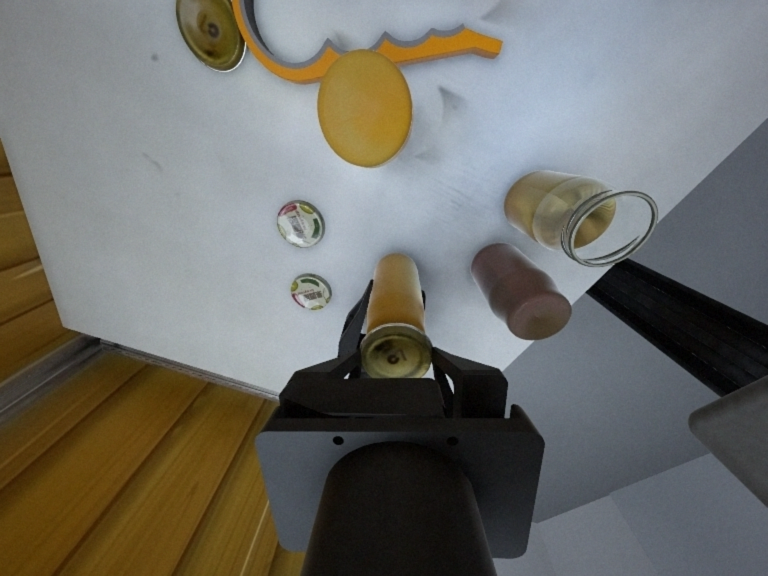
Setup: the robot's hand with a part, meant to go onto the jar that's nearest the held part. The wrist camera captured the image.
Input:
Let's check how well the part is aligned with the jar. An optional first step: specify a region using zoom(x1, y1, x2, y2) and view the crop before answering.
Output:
zoom(340, 270, 470, 400)
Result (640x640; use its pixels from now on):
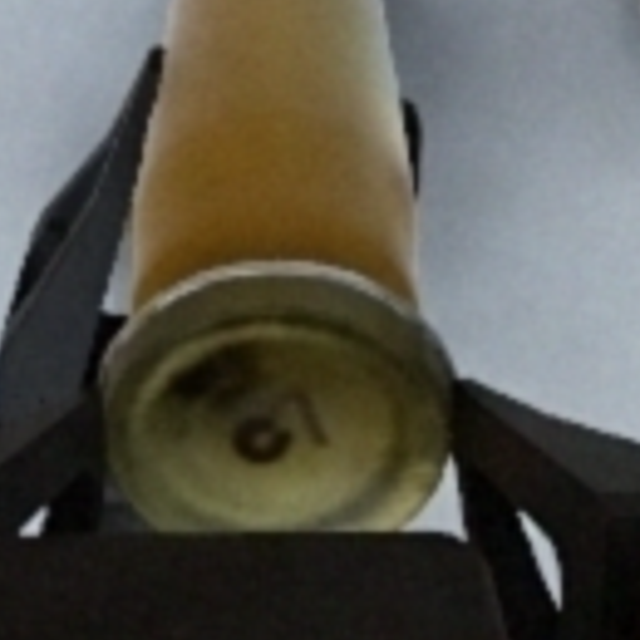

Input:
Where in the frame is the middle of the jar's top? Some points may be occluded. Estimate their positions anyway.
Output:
(274, 350)

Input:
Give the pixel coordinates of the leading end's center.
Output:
(277, 405)

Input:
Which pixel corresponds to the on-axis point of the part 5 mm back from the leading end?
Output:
(277, 426)

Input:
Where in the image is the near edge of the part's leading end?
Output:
(277, 254)

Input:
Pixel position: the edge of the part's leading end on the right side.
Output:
(457, 406)

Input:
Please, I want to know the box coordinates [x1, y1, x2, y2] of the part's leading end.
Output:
[98, 255, 456, 536]

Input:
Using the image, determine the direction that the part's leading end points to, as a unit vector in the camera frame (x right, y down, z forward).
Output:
[0.03, -0.44, 0.90]

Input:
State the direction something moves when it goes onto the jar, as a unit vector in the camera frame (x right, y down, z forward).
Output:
[0.05, -0.50, 0.86]

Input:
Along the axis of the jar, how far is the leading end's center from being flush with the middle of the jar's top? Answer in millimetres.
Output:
15 mm

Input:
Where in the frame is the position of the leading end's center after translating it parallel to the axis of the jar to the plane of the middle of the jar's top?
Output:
(277, 340)

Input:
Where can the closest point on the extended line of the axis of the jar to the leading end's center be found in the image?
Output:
(273, 415)

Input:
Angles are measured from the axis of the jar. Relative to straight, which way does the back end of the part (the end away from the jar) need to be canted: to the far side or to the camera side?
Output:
Far side

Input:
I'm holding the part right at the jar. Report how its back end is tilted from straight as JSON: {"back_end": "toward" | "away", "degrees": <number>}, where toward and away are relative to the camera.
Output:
{"back_end": "toward", "degrees": 4}

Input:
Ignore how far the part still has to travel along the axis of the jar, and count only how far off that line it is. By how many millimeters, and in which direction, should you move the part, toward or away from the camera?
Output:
2 mm away from the camera

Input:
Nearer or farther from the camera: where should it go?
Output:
farther
